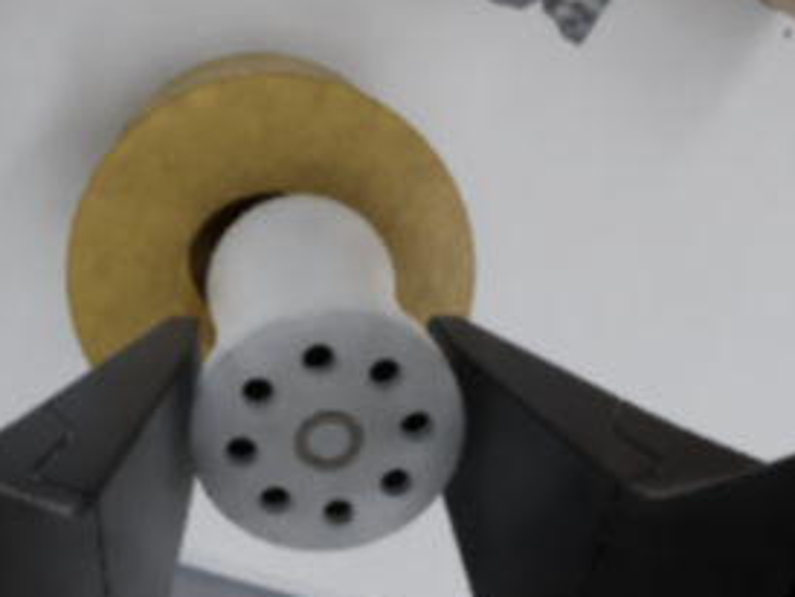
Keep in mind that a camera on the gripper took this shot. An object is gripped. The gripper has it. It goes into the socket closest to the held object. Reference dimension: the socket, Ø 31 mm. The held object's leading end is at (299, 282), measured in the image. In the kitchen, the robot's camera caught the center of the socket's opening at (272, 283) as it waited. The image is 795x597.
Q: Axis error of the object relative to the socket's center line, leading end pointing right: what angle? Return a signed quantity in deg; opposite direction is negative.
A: 1
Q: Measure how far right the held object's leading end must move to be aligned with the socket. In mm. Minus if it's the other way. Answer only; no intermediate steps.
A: -4.5
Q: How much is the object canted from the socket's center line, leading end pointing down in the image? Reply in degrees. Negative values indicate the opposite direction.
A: -3
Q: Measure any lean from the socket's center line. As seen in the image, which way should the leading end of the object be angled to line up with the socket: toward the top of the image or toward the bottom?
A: bottom
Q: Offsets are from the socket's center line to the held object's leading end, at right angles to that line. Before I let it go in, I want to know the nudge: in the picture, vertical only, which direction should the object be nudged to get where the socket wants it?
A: Down
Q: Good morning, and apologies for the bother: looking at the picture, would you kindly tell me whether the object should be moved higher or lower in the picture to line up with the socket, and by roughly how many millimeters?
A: Lower, by 0.8 mm
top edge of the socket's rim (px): (273, 192)
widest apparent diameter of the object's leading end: 181 px
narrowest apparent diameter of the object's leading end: 171 px
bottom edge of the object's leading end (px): (297, 365)
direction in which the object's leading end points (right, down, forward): [0.03, -0.21, 0.98]
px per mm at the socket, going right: 5.9
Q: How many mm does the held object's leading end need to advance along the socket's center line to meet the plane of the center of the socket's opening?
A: Unclear from nearly end-on: about 0 to 15 mm. A side view would help.
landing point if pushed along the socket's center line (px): (298, 278)
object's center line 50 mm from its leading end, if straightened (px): (331, 393)
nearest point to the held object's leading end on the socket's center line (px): (272, 286)
